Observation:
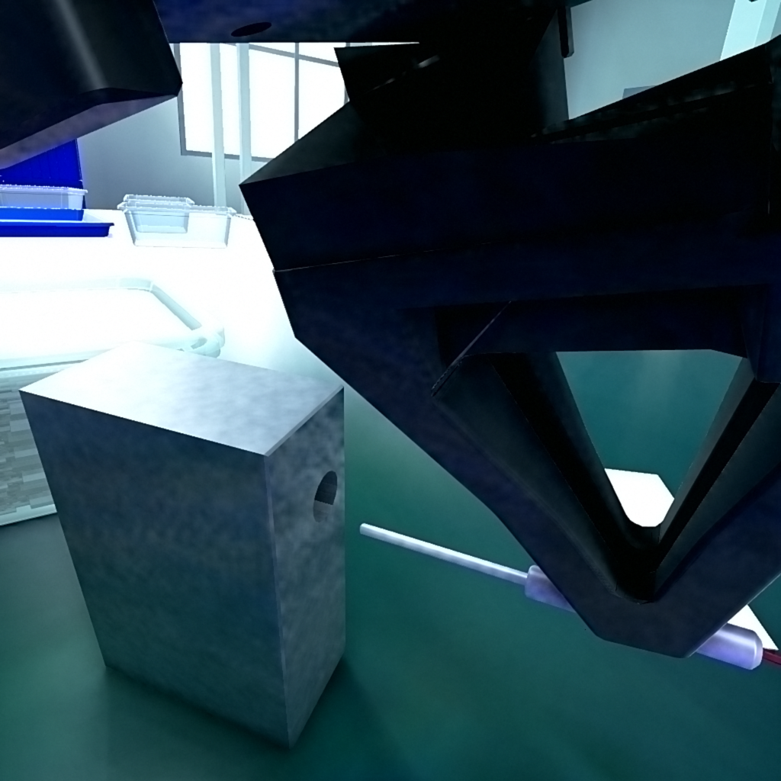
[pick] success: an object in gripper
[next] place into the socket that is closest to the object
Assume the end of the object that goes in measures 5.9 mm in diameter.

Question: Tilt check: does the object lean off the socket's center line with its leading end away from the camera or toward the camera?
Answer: away
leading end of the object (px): (361, 527)
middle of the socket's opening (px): (325, 496)
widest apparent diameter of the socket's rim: 54 px
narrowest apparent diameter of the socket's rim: 20 px
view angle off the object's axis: 65°
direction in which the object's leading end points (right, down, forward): [-0.89, -0.16, 0.44]
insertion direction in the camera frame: [-0.93, -0.19, 0.31]
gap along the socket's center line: 0.98 cm
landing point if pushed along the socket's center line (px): (320, 516)
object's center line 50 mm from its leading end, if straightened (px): (603, 599)
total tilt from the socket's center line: 8°
